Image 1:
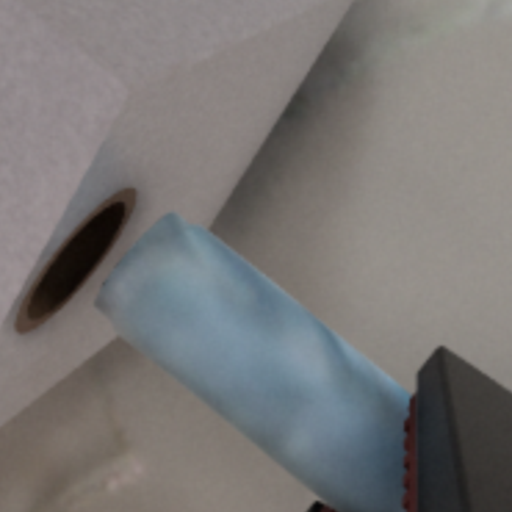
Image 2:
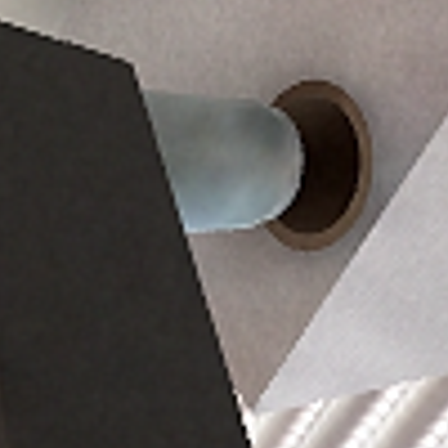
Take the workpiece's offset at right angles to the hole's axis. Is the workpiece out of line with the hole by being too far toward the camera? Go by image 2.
No
